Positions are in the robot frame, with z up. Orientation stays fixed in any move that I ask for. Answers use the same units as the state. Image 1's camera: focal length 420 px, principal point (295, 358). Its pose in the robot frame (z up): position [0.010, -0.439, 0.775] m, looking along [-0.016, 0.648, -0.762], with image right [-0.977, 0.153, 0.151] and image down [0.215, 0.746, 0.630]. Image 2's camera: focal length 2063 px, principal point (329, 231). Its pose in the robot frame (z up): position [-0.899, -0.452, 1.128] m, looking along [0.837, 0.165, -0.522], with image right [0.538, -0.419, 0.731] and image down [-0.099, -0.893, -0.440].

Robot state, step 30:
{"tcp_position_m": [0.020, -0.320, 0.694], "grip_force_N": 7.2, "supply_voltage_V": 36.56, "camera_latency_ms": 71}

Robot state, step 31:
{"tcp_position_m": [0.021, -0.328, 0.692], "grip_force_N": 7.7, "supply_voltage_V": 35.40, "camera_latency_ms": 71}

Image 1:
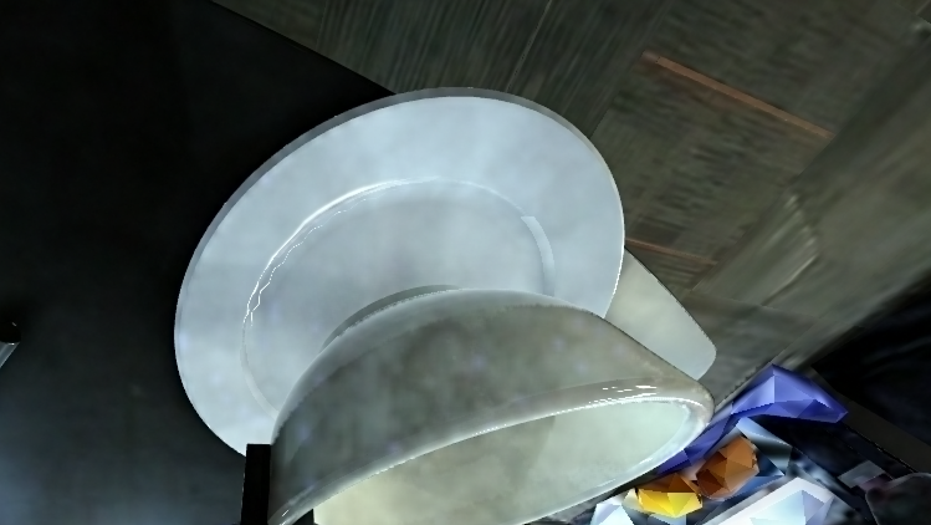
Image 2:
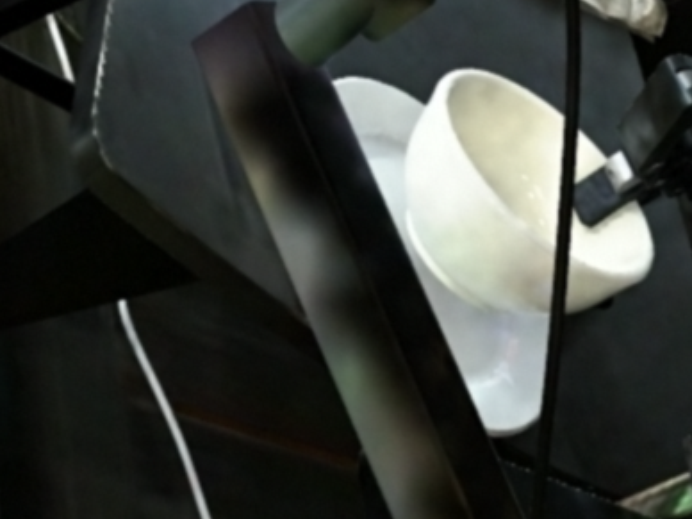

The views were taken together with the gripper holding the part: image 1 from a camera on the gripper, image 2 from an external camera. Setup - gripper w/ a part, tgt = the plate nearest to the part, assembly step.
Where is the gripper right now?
[0.021, -0.328, 0.692]

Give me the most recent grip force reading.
7.7 N

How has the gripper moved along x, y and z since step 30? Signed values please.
[0.001, -0.008, -0.002]
